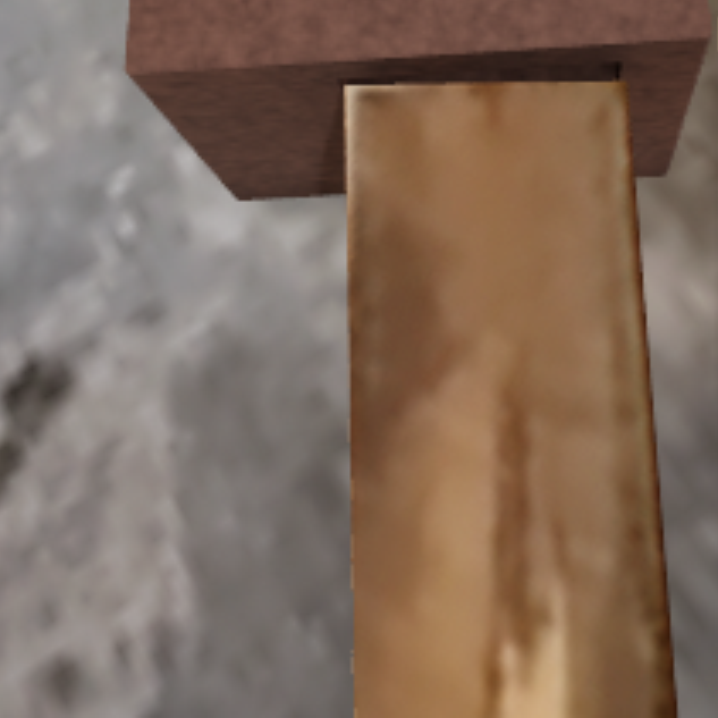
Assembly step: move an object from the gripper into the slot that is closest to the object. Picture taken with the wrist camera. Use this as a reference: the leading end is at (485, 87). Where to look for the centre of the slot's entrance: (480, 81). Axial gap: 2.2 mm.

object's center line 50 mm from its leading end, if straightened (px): (502, 409)
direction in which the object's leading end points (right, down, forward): [-0.04, -0.92, 0.38]
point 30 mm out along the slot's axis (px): (489, 262)
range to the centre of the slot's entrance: 19.4 cm

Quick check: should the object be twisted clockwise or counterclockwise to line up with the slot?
counterclockwise

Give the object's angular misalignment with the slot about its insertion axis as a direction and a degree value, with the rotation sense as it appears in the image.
clockwise 2.9 deg

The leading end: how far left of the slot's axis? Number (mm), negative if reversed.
-0.8
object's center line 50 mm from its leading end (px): (500, 409)

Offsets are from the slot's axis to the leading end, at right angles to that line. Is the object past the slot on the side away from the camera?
No

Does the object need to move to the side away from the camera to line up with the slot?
Yes
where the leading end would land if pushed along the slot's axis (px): (485, 74)
